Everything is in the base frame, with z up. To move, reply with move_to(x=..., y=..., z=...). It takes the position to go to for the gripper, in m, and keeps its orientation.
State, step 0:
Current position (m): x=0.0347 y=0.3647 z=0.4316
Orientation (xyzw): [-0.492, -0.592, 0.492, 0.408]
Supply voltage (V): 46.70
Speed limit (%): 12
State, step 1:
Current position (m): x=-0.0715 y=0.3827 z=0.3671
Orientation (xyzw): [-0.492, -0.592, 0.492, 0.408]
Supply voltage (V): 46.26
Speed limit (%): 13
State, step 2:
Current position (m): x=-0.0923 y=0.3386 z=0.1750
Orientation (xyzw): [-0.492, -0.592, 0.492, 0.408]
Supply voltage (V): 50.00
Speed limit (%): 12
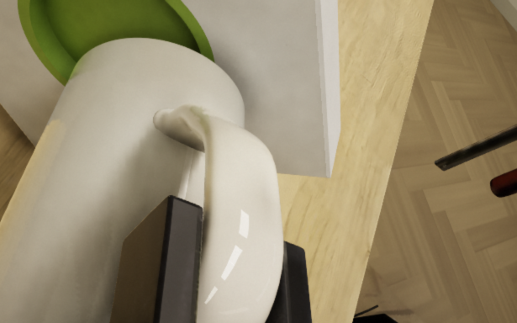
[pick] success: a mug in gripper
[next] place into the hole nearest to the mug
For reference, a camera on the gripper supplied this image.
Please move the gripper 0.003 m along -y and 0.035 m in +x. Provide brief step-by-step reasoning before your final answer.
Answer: Now at x=-0.0923 y=0.3386 z=0.1750
Move by x=0.0350 y=-0.0030 z=0.0000
x: -0.0923 + 0.0350 = -0.0573
y: 0.3386 - 0.0030 = 0.3356
z: 0.1750 + 0.0000 = 0.1750
=> move_to(x=-0.0573, y=0.3356, z=0.1750)
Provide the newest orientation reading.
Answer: [-0.492, -0.592, 0.492, 0.408]
